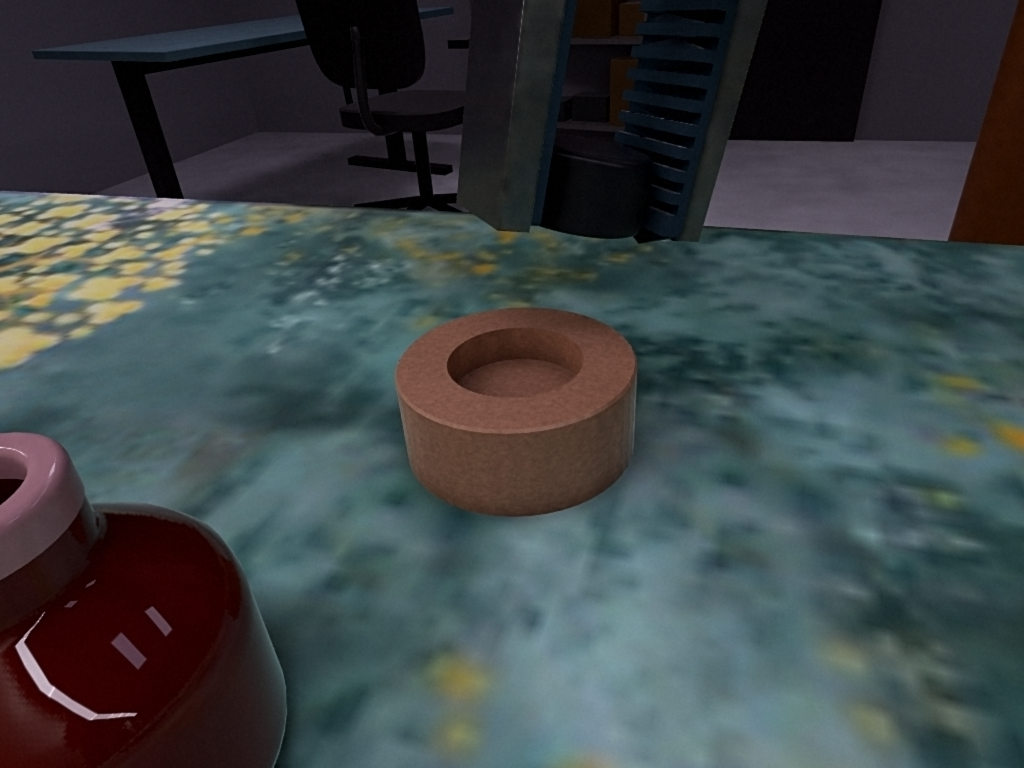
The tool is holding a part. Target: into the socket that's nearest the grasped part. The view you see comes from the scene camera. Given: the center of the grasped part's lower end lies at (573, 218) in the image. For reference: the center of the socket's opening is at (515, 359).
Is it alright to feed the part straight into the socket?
Not yet. Swing the part's top 13 deg to the left and 5 deg toward the viewer, pivoting on its leading end. Shift the part 13 mm to the left and 7 mm toward the viewer. Then slide it straight in.
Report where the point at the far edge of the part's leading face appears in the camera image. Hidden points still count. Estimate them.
(569, 204)
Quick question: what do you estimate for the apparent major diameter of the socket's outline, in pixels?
137
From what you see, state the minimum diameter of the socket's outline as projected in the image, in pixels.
69
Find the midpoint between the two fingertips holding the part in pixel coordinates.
(577, 217)
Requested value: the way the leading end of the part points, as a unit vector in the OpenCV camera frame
[-0.16, 0.87, 0.46]
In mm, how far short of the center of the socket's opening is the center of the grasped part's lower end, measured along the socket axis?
28 mm
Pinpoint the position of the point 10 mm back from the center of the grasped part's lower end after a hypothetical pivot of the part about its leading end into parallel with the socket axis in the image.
(573, 167)
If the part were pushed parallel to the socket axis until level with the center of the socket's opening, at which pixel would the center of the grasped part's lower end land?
(575, 341)
